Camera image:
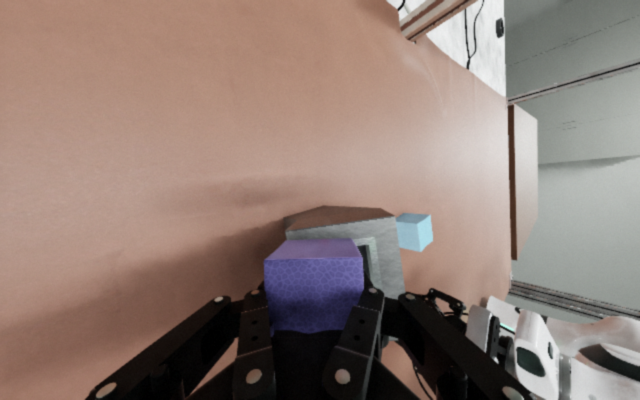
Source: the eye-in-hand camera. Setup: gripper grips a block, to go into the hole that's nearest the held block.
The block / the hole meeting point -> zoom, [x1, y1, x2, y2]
[230, 170, 410, 350]
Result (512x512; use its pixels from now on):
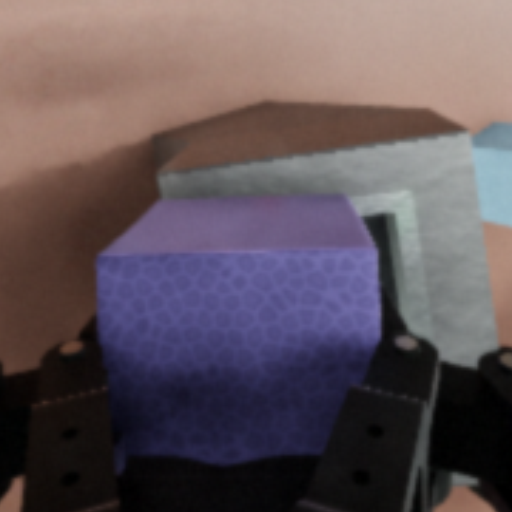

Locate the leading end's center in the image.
x=255, y=292

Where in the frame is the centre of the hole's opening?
x=311, y=319

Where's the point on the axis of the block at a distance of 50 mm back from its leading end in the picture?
x=244, y=372

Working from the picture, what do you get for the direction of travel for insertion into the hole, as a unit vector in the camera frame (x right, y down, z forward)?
[0.10, -0.07, 0.99]

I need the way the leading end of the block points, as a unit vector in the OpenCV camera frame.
[0.05, 0.02, 1.00]

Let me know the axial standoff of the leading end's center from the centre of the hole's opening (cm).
0.4 cm

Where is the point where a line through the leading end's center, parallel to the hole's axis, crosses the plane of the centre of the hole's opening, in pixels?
x=256, y=286

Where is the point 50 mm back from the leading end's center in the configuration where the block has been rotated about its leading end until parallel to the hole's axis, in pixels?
x=233, y=391

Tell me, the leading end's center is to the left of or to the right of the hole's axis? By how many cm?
left, 1.9 cm

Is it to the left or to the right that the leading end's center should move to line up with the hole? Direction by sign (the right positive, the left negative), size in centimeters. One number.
1.9

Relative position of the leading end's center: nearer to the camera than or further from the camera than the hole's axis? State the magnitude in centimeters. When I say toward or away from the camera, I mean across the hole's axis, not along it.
nearer, 0.8 cm

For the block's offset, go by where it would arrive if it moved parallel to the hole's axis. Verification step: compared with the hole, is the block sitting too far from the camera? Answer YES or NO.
NO

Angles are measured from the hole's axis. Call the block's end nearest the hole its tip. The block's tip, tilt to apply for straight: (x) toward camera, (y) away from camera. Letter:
x

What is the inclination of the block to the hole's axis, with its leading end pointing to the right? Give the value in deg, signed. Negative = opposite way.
-2

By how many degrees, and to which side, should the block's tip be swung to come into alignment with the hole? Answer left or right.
2 degrees, right

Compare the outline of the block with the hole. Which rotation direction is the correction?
Counterclockwise

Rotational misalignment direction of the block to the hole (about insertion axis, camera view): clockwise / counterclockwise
clockwise
